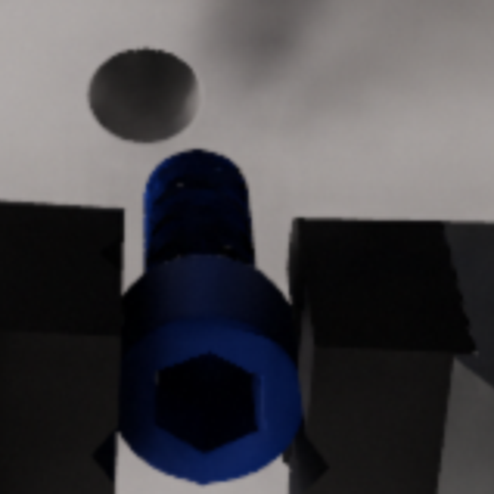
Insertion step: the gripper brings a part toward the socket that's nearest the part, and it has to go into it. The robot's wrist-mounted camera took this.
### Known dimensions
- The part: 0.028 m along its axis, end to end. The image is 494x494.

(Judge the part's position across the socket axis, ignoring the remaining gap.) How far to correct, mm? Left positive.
4 mm
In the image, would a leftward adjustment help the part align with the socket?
Yes
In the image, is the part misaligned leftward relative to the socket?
No
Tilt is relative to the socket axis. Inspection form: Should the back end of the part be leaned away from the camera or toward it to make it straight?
The back end should be leaned 8.8° away from the camera.
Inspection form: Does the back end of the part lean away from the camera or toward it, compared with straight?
The back end leans 8.8° toward the camera.
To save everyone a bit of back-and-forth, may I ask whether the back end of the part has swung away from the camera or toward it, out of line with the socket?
Toward
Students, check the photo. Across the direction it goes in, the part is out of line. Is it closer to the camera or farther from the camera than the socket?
Farther
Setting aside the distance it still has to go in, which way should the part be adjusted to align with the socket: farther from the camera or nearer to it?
Nearer
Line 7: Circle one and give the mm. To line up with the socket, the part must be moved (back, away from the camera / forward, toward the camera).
Forward, toward the camera, 3 mm
